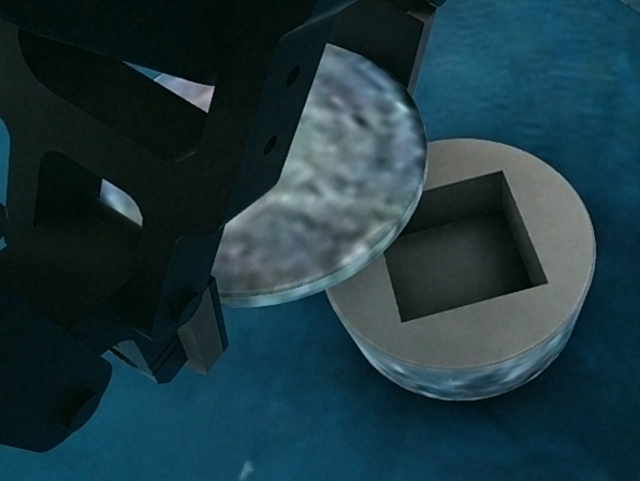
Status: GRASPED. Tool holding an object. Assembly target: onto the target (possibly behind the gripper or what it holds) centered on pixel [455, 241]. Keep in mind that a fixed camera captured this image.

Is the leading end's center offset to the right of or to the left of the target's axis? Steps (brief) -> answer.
Leading end at x=264, y=164, target at x=455, y=241
Gap along the axis ≈ 25.9 mm
Pushed straight on, it lands at x=296, y=236
Its miss has a component of 150.8 px left
Scale that way ≈ 4.47 px/mm
Offset = 150.8 / 4.47 = 33.7 mm
Answer: left
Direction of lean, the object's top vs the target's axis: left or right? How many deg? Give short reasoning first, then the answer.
Leading end at x=264, y=164
10 mm back along its center line: x=253, y=130
If it were straight, that would be at x=249, y=131
The difference has a component of 3.8 px right
At about 5.39 px/mm, that's 3.8 / 5.39 = 0.7 mm
Its top leans asin(0.7 / 10) = 4° that way, so its leading end points left
Answer: 4° right
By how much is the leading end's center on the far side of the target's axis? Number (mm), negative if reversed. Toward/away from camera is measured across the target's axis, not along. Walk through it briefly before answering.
Leading end at x=264, y=164, target at x=455, y=241
Gap along the axis ≈ 25.9 mm
Pushed straight on, it lands at x=296, y=236
Its miss has a component of 48.3 px to the far side
Scale that way ≈ 3.68 px/mm
Offset = 48.3 / 3.68 = 13.1 mm
Answer: 13.1
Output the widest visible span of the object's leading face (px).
334
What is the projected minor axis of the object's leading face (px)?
249
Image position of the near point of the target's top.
x=500, y=365
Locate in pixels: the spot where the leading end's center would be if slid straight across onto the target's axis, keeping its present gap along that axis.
x=446, y=167
